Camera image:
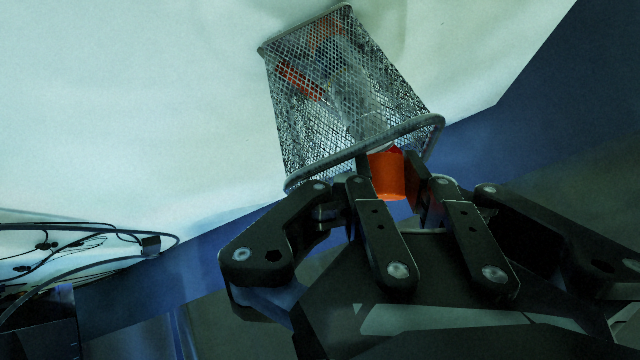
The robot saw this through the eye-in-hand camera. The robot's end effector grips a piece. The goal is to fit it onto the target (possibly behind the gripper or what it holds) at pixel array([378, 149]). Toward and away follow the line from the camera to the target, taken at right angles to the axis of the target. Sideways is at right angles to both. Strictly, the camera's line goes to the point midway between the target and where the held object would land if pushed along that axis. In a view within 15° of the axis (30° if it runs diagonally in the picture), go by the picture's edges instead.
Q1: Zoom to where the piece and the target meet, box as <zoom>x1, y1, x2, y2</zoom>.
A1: <zoom>330, 100, 430, 200</zoom>
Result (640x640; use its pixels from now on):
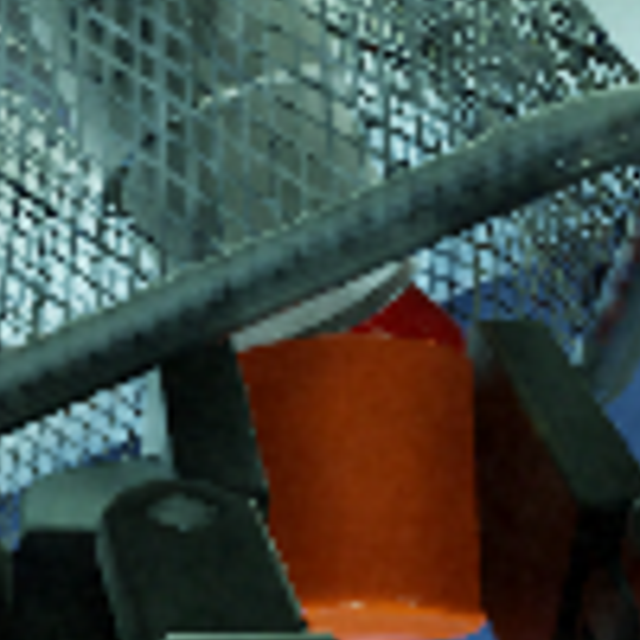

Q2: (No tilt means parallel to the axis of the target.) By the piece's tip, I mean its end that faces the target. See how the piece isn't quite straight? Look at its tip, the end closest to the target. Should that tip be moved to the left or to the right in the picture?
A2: Left

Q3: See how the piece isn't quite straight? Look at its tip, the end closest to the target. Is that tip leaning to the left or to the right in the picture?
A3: Right

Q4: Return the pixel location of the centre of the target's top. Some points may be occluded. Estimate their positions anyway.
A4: [307, 314]

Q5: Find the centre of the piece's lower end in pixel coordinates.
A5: [333, 376]

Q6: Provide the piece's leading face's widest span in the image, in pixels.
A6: 283

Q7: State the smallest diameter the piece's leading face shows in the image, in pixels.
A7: 78

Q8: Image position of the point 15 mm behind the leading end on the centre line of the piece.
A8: [337, 525]

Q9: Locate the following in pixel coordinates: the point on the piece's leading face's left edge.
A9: [196, 386]

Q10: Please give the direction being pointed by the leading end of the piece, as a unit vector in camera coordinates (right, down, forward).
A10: [0.02, -0.98, 0.21]

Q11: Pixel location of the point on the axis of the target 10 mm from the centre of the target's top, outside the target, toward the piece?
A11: [350, 404]

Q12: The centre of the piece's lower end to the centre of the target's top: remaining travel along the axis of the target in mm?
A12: 6.2 mm

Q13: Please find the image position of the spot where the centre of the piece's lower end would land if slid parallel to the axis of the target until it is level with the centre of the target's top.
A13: [307, 321]

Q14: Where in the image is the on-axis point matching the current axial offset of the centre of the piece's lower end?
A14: [333, 369]

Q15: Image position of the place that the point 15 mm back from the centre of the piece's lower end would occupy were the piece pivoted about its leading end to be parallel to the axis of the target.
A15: [397, 512]
